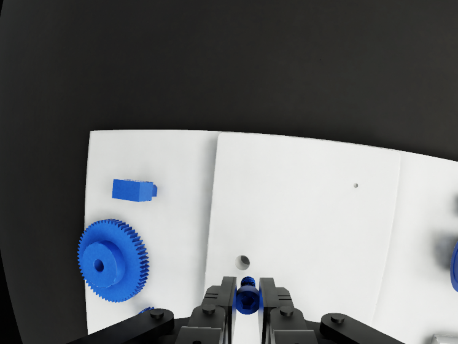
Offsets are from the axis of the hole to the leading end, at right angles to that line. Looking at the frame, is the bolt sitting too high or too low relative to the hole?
Too low
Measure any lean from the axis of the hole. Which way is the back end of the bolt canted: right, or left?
It's canted right.
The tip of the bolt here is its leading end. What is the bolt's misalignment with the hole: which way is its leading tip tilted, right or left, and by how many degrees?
Left, 13 degrees
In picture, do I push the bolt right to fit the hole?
No
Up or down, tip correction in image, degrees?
Down 2°
